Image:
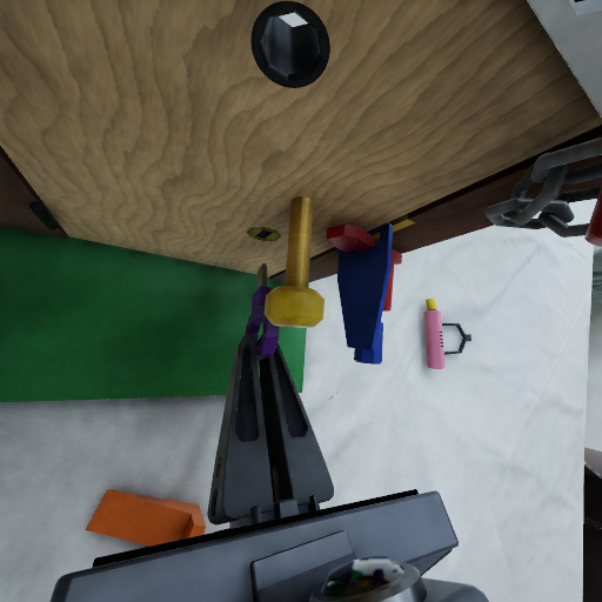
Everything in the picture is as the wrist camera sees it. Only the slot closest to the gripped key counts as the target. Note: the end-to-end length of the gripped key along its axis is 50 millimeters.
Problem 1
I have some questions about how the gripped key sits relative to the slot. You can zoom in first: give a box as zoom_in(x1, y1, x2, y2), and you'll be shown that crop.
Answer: zoom_in(220, 200, 370, 350)
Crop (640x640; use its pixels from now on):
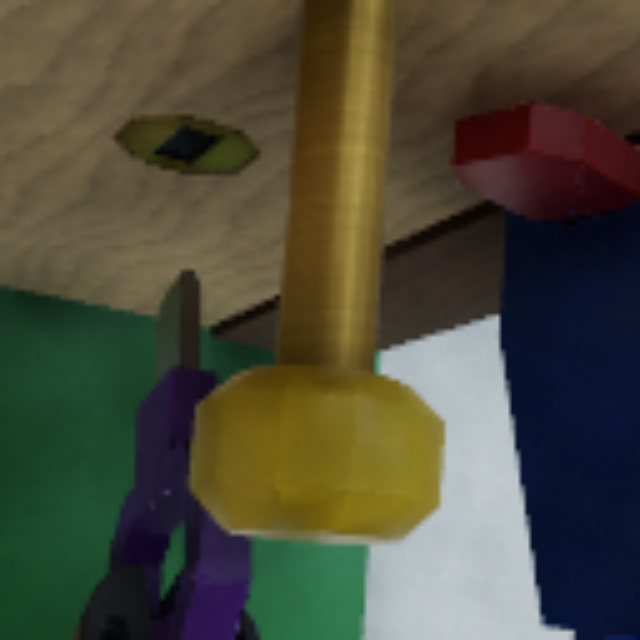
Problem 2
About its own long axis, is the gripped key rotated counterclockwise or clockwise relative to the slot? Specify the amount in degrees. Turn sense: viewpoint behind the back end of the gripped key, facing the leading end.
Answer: Can't tell exactly from this view: probably between 19.0 deg clockwise and 14.0 deg counterclockwise. A closer look or another angle would help.
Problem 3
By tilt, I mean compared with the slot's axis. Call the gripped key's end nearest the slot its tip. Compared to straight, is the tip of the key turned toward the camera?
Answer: No
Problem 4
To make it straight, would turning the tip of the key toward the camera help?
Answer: Yes
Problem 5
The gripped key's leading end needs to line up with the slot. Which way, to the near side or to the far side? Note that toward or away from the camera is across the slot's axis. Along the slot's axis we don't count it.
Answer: far side
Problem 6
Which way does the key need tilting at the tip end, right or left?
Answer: Right
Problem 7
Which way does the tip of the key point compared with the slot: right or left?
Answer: Left
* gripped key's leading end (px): [179, 281]
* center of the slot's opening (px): [187, 145]
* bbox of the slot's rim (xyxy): [158, 128, 220, 161]
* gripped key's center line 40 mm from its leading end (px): [171, 585]
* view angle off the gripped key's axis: 61.6 deg
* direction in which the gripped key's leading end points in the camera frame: [-0.03, -0.93, 0.36]
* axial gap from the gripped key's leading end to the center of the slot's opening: 21.2 mm
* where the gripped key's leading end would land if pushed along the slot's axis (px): [195, 126]
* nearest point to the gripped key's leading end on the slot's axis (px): [171, 294]
